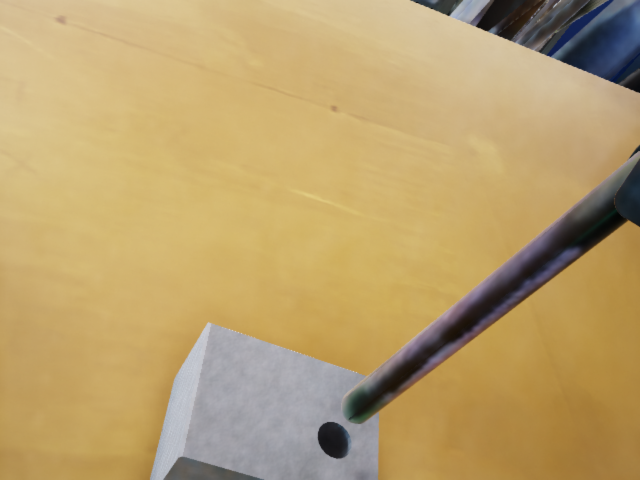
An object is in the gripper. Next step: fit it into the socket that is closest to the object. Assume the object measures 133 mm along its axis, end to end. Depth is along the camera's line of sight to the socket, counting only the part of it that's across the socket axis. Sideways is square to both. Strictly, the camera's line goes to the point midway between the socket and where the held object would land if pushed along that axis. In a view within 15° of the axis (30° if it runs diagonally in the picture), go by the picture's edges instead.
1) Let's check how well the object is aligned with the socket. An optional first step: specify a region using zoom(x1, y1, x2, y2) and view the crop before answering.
zoom(270, 320, 430, 480)
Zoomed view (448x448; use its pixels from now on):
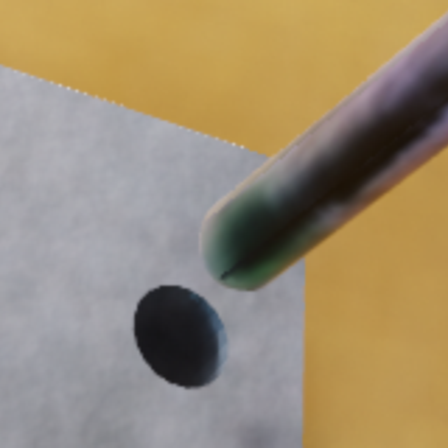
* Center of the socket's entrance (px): (181, 335)
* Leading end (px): (227, 256)
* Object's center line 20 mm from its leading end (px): (350, 159)
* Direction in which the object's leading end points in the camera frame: [-0.54, 0.58, 0.61]
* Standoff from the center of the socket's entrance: 9.7 mm
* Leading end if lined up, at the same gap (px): (225, 290)
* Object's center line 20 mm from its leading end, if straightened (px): (327, 151)
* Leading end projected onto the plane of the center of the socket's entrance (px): (182, 302)

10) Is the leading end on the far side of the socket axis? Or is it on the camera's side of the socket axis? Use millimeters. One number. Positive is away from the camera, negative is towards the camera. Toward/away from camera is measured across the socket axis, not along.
+3.1

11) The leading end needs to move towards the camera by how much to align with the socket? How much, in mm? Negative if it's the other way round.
+3.1

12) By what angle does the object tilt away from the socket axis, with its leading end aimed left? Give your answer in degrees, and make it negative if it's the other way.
+5.5
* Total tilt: 6.9°
